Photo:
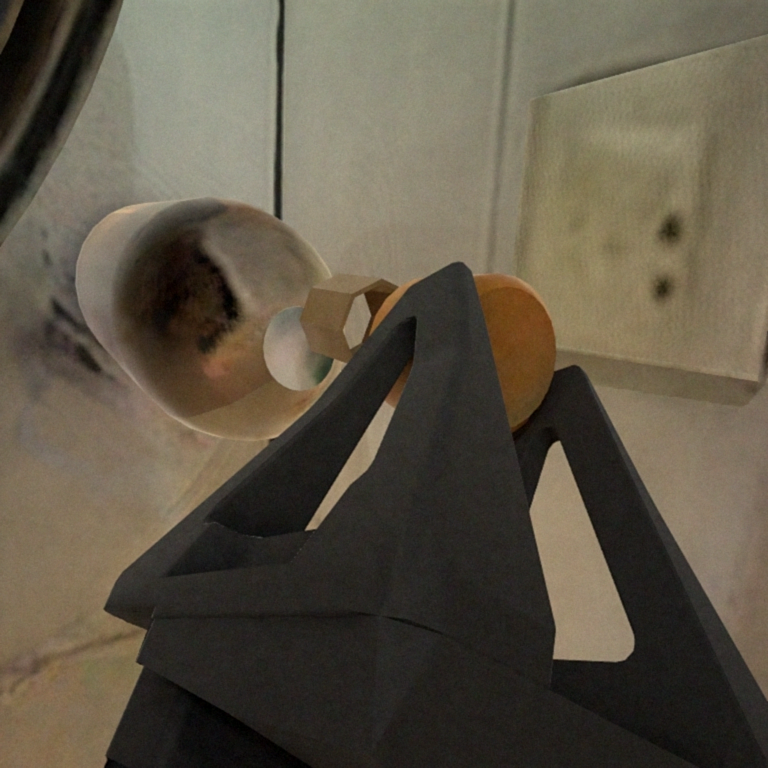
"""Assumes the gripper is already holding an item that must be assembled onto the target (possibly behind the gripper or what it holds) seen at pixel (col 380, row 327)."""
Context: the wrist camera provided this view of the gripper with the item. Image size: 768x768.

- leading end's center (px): [428, 348]
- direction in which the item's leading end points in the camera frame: [-0.49, -0.16, 0.85]
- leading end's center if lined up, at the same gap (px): [456, 345]
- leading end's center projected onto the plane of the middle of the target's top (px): [355, 329]
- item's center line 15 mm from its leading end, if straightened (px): [470, 359]
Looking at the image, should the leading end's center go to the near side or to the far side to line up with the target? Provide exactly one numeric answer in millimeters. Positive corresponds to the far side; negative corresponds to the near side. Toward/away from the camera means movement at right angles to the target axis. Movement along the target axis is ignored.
8.4
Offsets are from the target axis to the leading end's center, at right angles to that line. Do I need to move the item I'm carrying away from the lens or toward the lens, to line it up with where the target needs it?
I need to move it away from the lens.
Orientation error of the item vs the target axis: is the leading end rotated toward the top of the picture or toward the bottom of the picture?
down
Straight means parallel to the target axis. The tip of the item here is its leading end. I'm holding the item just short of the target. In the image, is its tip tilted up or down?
Down
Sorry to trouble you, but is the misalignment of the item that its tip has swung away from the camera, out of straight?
Yes
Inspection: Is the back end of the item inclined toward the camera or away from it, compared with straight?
The back end is inclined 4° toward the camera.
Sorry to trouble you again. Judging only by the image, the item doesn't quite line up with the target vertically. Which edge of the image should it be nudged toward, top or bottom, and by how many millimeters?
Top, 2.4 mm
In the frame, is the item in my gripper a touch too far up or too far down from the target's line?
down
